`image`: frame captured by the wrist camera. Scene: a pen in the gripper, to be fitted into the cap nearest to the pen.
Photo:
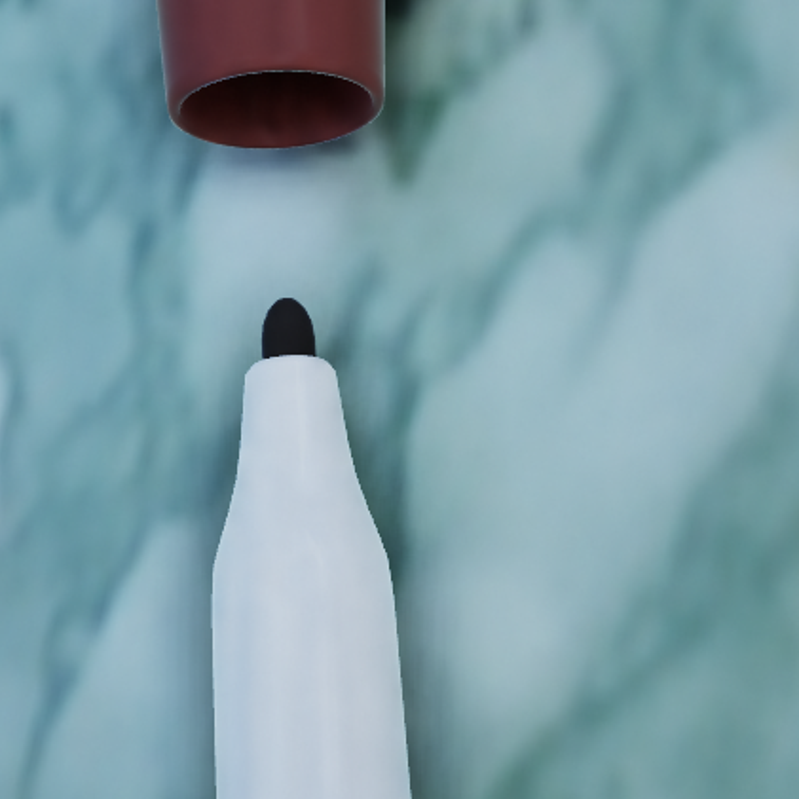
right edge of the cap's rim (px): (372, 105)
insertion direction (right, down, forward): [-0.05, -0.96, 0.26]
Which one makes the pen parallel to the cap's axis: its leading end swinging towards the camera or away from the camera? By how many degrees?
0 deg
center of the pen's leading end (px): (286, 297)
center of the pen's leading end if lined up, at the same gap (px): (287, 311)
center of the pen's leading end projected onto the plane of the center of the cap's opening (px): (275, 93)
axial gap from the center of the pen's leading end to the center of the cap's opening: 10.2 mm
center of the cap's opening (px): (276, 110)
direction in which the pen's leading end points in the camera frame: [-0.06, -0.96, 0.26]
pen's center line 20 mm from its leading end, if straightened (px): (308, 729)
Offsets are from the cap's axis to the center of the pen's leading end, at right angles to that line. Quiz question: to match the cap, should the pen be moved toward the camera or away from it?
Away from it
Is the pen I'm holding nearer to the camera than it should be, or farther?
It's nearer than it should be.
